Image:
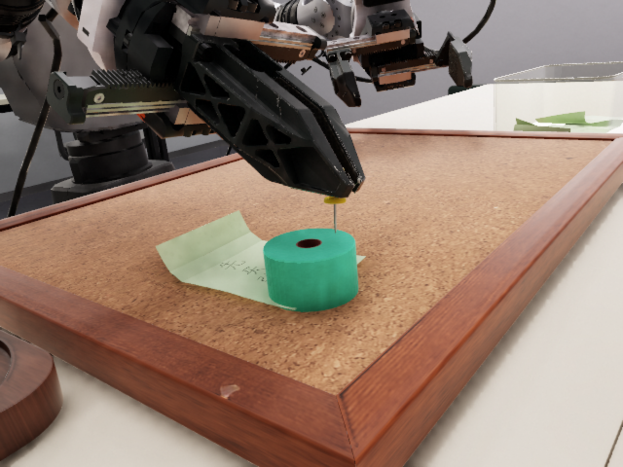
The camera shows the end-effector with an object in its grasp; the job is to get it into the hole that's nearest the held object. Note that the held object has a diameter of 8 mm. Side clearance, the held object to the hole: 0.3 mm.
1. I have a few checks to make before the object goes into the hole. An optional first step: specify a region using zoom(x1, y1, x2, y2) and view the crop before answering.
zoom(250, 160, 390, 300)
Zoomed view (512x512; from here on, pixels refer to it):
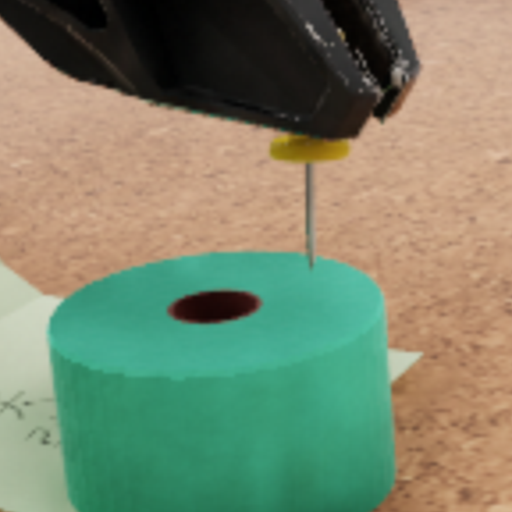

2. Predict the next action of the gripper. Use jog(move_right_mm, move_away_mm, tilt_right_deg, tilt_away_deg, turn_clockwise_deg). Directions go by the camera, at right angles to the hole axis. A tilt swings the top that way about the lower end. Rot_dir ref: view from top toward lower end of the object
jog(-9.9, 1.7, -4, -9, 0)
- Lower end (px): (311, 271)
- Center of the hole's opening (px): (214, 306)
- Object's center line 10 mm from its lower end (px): (309, 170)
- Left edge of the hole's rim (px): (171, 310)
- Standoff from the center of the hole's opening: 3.4 mm
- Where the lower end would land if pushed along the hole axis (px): (314, 303)
